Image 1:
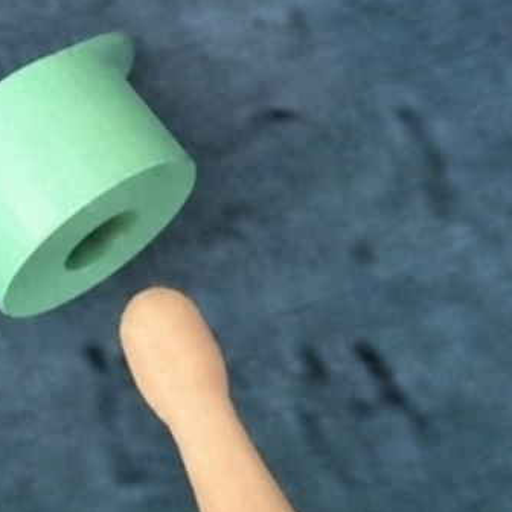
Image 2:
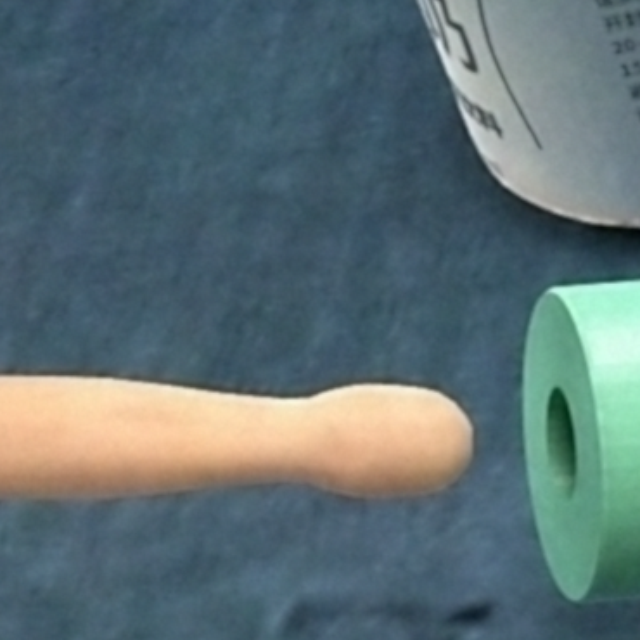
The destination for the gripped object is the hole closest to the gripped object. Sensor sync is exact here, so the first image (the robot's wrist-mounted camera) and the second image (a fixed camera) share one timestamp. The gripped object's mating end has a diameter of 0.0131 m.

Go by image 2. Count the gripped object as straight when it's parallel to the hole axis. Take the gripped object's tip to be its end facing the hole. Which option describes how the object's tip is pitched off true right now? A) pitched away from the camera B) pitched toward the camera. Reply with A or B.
B

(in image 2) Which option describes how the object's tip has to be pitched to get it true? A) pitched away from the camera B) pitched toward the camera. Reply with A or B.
A

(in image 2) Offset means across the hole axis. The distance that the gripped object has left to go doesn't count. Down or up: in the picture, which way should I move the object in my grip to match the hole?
down

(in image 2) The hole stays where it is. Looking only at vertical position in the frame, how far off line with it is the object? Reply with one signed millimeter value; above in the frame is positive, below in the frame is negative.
+1.3 mm

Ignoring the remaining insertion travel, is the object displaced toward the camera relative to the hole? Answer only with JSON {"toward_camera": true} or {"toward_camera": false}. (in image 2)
{"toward_camera": true}

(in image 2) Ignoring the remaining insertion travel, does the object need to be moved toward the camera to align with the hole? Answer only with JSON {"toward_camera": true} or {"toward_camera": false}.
{"toward_camera": false}

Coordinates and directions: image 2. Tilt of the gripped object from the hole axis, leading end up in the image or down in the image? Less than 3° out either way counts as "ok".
Down

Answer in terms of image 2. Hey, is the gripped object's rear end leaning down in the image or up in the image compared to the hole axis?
Up
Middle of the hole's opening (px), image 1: [101, 240]
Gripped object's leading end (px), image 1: [144, 292]
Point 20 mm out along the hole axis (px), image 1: [180, 342]
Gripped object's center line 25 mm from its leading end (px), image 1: [215, 449]
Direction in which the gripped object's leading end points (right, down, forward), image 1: [-0.41, -0.89, 0.20]
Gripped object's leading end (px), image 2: [471, 442]
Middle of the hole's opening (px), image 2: [561, 446]
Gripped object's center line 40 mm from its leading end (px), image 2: [131, 438]
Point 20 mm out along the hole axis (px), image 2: [394, 460]
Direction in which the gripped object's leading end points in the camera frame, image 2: [0.99, 0.01, -0.12]
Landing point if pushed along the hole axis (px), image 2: [565, 434]
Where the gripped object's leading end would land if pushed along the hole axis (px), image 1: [100, 235]

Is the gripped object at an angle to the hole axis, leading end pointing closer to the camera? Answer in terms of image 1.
Yes

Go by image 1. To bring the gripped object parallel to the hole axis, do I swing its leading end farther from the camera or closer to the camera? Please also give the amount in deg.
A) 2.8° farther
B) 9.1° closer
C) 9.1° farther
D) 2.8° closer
C
